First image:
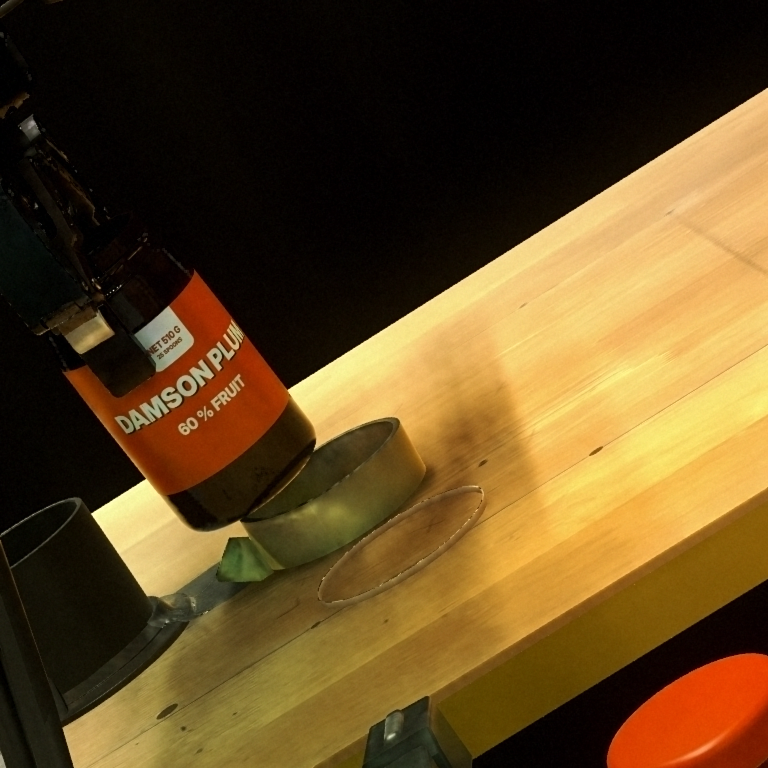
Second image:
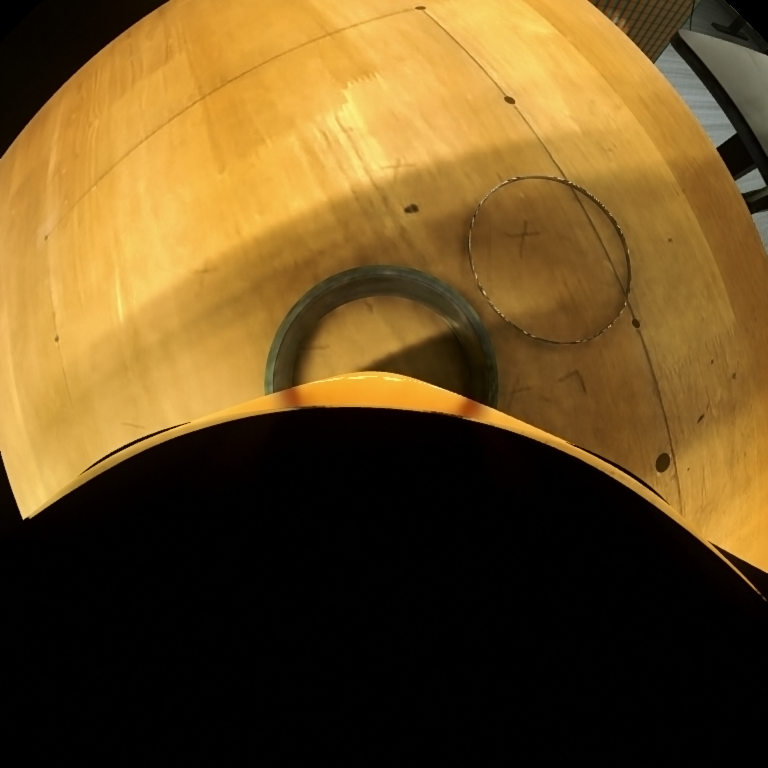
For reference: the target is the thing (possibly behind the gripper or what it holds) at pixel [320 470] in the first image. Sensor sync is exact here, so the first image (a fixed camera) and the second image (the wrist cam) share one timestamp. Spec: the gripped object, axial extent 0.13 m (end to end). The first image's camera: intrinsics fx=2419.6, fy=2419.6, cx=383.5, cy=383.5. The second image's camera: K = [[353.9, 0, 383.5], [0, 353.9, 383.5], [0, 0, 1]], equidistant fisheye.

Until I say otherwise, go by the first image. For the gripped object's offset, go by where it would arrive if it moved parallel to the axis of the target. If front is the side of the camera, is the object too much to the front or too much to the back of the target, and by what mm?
Too much to the back, 17 mm.

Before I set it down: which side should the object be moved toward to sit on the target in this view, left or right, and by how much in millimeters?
Right, 26 millimeters

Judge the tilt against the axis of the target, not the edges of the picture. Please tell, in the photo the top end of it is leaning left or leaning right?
left

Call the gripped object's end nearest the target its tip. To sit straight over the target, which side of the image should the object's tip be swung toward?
Left

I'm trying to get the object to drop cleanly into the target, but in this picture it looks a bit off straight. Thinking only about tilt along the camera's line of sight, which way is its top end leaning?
Toward the camera

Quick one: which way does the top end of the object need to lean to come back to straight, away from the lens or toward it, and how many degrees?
Away from the lens, 4.6°
